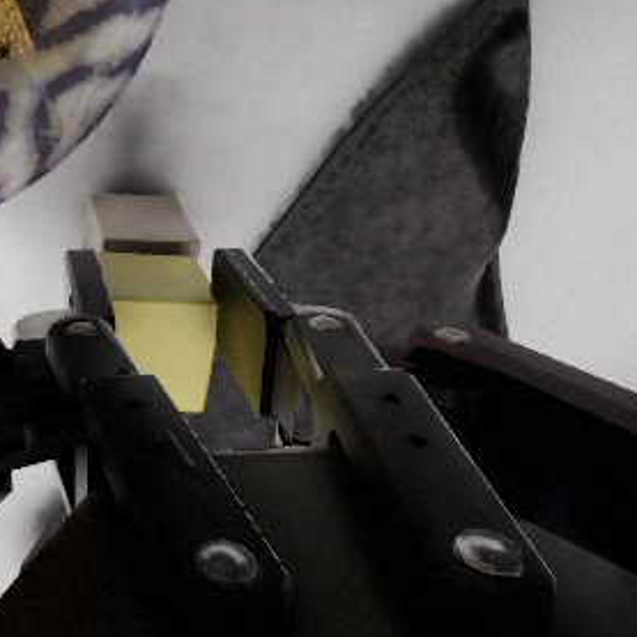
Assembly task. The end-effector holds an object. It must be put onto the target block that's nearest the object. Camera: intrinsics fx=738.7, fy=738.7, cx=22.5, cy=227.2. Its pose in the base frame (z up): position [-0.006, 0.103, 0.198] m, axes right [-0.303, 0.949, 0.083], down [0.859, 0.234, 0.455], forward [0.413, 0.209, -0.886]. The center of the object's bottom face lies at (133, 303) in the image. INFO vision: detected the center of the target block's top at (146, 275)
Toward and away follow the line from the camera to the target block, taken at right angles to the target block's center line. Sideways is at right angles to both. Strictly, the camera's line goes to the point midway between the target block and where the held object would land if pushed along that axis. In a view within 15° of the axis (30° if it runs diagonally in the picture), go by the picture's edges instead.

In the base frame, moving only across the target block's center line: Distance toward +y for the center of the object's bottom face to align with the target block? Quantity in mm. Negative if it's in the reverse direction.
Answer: +2.6
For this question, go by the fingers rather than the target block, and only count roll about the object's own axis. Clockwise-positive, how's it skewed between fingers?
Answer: +5.8°
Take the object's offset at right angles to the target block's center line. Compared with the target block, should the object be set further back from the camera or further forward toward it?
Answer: Further forward
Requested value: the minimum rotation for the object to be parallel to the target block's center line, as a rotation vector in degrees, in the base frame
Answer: [-5, 6, 0]
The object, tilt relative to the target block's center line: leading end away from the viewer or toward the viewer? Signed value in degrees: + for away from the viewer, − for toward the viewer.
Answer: +7.9
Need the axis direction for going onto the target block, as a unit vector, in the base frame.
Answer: [0.00, 0.00, -1.00]
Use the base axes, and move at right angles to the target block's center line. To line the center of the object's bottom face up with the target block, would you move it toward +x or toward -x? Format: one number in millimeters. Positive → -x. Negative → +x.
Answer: +6.3
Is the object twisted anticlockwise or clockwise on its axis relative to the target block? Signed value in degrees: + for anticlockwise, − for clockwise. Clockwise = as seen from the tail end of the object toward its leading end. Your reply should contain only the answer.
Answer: +0.3
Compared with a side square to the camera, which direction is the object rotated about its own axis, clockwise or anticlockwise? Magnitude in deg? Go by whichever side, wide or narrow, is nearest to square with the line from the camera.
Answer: clockwise, 26.4°
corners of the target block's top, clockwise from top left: (102, 238), (203, 241), (188, 311), (92, 308)
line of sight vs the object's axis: 27.6°
